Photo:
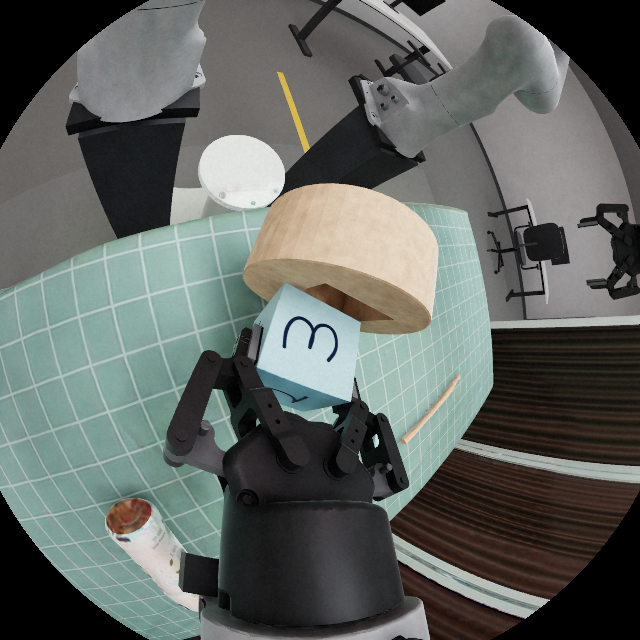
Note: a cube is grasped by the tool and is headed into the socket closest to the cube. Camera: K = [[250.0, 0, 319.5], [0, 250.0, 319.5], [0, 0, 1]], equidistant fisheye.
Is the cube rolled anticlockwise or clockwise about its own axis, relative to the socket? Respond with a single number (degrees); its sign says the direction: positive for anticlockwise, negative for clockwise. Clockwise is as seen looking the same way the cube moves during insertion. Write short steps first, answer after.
Across its leading end, its midline runs from (267, 303) to (336, 337)
Matched to the socket, that would run from (269, 301) to (333, 338)
So it's rolled about 8° anticlockwise
So: 8
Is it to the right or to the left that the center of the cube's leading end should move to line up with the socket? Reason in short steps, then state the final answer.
Leading end at (303, 321), socket at (334, 307)
Gap along the axis ≈ 15.4 mm
Pushed straight in, it lands at (308, 304)
Its miss has a component of 25.6 px to the left
Scale that way ≈ 1.19 px/mm
Offset = 25.6 / 1.19 = 21.5 mm
So: Right
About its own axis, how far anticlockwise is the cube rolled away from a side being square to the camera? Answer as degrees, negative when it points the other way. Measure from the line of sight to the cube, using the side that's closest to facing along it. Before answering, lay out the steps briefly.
Across its leading end, its midline runs from (267, 303) to (336, 337)
Square to the camera, that would run from (264, 311) to (342, 331)
So it's rolled about 21° clockwise
So: -21
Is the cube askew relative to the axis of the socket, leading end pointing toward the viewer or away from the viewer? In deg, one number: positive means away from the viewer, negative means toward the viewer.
21
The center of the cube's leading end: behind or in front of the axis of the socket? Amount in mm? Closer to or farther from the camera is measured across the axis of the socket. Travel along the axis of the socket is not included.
Unclear from this view: somewhere between 7.0 mm behind and 20.0 mm behind. A closer look or another angle would help.
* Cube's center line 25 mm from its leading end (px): (297, 346)
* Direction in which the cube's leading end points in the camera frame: [0.18, -0.82, 0.55]
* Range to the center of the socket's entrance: 20.4 cm
